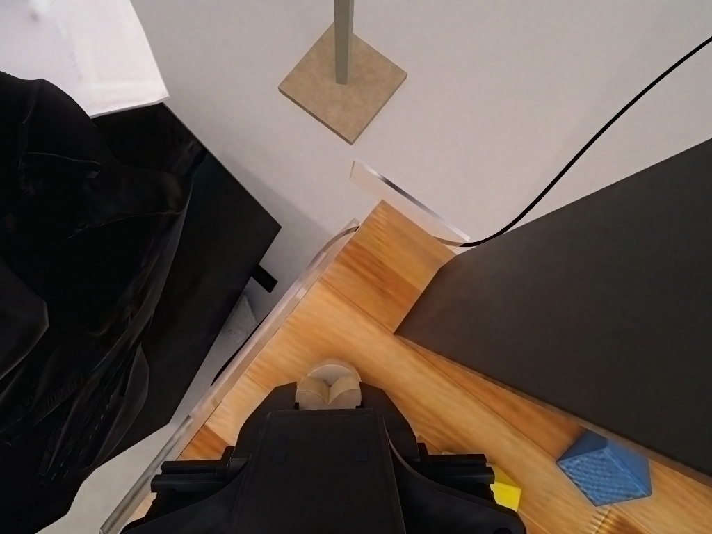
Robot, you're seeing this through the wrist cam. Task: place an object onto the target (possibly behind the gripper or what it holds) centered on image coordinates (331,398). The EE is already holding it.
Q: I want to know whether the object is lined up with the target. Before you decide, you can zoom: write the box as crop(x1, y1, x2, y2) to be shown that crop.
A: crop(280, 320, 440, 480)
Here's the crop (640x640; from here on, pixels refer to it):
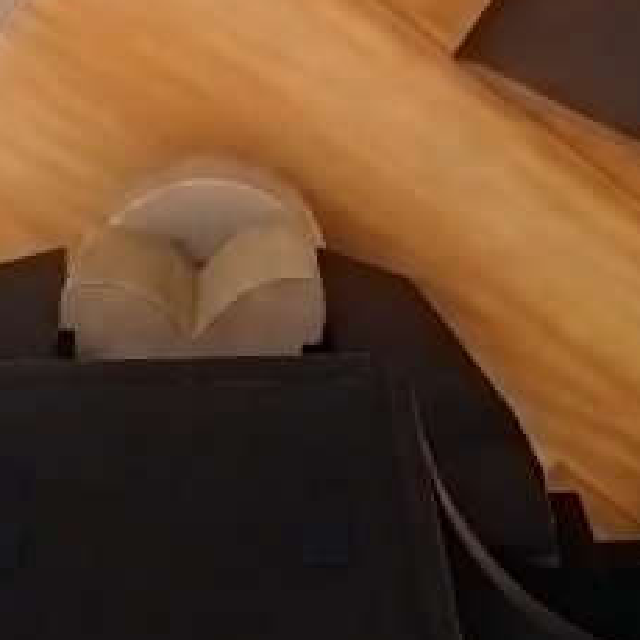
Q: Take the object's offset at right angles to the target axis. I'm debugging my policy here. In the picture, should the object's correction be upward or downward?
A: Upward
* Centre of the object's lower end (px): (200, 338)
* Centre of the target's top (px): (206, 313)
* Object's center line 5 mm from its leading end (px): (199, 351)
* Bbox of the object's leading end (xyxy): [84, 218, 315, 459]
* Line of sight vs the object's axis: 15 degrees
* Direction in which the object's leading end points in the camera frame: [-0.04, 0.06, 1.00]
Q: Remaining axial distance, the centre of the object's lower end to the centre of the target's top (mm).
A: Unclear when looking along the axis: roughly 0 to 18 mm. A look from the side would settle it.
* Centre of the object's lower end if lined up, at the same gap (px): (205, 320)
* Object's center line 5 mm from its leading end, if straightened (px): (198, 348)
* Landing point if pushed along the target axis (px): (201, 330)
